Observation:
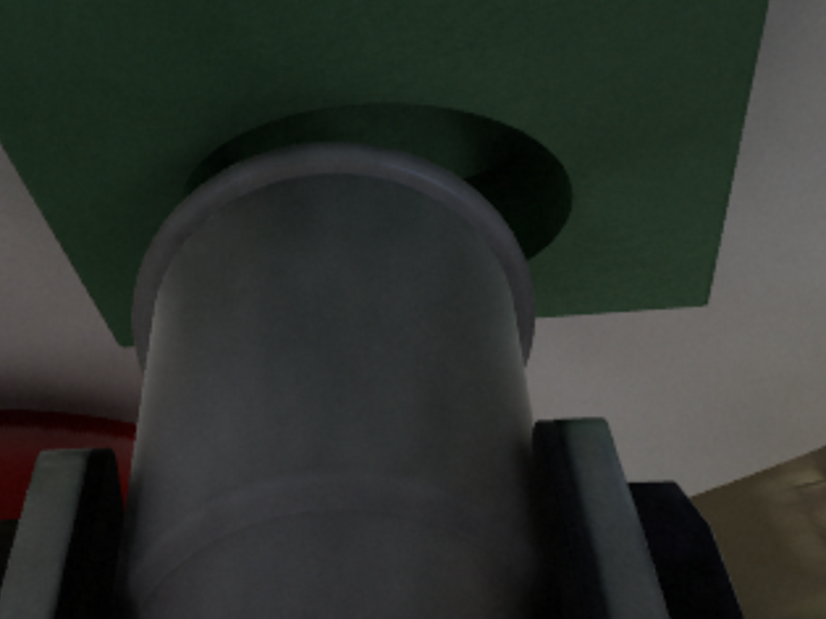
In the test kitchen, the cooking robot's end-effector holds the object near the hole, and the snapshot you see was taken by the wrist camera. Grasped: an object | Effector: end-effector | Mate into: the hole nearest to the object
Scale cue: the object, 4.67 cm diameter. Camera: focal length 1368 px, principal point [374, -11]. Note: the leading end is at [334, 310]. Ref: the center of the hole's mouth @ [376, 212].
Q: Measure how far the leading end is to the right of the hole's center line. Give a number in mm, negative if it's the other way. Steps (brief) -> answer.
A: Leading end at [334, 310], hole at [376, 212]
Gap along the axis ≈ 15.3 mm
Pushed straight in, it lands at [333, 196]
Its miss has a component of 43.3 px left
Scale that way ≈ 7.94 px/mm
Offset = 43.3 / 7.94 = 5.5 mm
Final answer: -5.5

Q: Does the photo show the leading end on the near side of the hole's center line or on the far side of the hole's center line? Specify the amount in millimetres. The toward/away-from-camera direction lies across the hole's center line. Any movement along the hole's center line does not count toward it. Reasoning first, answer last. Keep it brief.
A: Leading end at [334, 310], hole at [376, 212]
Gap along the axis ≈ 15.3 mm
Pushed straight in, it lands at [333, 196]
Its miss has a component of 17.0 px to the near side
Scale that way ≈ 3.99 px/mm
Offset = 17.0 / 3.99 = 4.3 mm
Final answer: 4.3 mm to the near side

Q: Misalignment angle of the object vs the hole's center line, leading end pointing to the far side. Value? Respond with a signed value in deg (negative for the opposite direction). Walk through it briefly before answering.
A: If it were straight, the object would be seen about 64° from end-on
It's seen about 34° from end-on
Its back end leans 64 - 34 = 30° to the near side, so its leading end points to the far side
Final answer: 30
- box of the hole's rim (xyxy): [180, 103, 573, 300]
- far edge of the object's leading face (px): [340, 469]
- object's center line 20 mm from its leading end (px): [335, 421]
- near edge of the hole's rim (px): [377, 103]
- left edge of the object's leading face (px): [137, 317]
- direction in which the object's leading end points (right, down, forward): [-0.03, -0.36, 0.93]
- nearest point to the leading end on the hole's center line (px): [380, 325]
